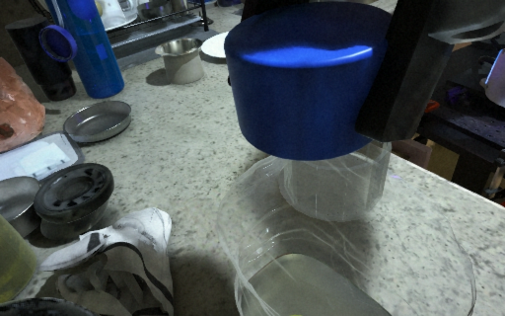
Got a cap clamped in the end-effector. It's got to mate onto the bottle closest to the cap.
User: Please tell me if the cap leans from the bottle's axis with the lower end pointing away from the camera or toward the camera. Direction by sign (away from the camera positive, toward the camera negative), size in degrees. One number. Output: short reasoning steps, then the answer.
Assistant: If it were straight, the cap would be seen about 58° from end-on
It's seen about 57° from end-on
Its rear end leans 58 - 57 = 1° toward the camera, so its lower end points away from the camera
So: 1
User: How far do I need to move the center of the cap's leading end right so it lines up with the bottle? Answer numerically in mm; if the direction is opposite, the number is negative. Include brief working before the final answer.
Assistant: Lower end at [309, 116], bottle at [335, 136]
Gap along the axis ≈ 14.6 mm
Pushed straight on, it lands at [309, 155]
Its miss has a component of 25.2 px left
Scale that way ≈ 3.07 px/mm
Offset = 25.2 / 3.07 = 8.2 mm
So: 8.2
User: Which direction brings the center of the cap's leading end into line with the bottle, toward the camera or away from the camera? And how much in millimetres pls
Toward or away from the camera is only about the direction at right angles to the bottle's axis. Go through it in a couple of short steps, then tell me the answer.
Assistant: Lower end at [309, 116], bottle at [335, 136]
Gap along the axis ≈ 14.6 mm
Pushed straight on, it lands at [309, 155]
Its miss has a component of 19.8 px toward the camera
Scale that way ≈ 1.8 px/mm
Offset = 19.8 / 1.8 = 11.0 mm
So: away, 11.0 mm
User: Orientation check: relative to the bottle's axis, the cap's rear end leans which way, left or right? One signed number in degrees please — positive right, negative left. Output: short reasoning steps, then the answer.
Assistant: Lower end at [309, 116]
20 mm back along its center line: [307, 50]
If it were straight, that would be at [310, 49]
The difference has a component of 2.5 px left
At about 3.95 px/mm, that's 2.5 / 3.95 = 0.6 mm
Its rear end leans asin(0.6 / 20) = 2° that way, so its lower end points right
So: -2
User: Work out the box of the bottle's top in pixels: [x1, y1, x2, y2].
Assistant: [283, 109, 391, 170]
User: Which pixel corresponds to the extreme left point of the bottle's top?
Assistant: [282, 135]
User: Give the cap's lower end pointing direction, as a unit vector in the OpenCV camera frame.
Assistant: [0.14, 0.76, 0.64]
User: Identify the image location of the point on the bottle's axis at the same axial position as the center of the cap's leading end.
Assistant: [338, 98]
